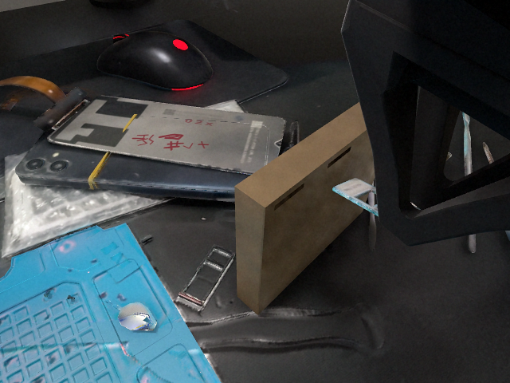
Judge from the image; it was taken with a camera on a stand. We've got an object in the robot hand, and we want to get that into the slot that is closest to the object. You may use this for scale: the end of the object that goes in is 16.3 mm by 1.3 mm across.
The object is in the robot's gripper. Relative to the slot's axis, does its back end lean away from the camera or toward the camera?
toward
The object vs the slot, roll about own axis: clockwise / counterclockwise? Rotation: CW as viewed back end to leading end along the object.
clockwise
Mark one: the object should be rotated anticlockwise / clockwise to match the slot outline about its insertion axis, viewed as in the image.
anticlockwise
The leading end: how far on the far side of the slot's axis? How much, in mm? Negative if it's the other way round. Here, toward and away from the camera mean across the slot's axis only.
+2.1
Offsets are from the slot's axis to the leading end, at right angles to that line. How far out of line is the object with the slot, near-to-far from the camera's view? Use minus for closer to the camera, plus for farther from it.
+2.1 mm
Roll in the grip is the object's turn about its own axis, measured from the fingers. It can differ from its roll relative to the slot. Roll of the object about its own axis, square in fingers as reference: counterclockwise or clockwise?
clockwise
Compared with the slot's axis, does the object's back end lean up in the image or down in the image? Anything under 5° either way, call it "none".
none
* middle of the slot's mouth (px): [339, 157]
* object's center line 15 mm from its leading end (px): [372, 198]
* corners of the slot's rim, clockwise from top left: [328, 164], [351, 145], [350, 150], [327, 168]
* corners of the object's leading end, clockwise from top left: [331, 186], [355, 177], [355, 179], [331, 189]
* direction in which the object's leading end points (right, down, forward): [-0.60, -0.43, 0.68]
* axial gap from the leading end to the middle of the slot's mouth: 6.9 mm
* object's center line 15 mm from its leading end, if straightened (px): [374, 200]
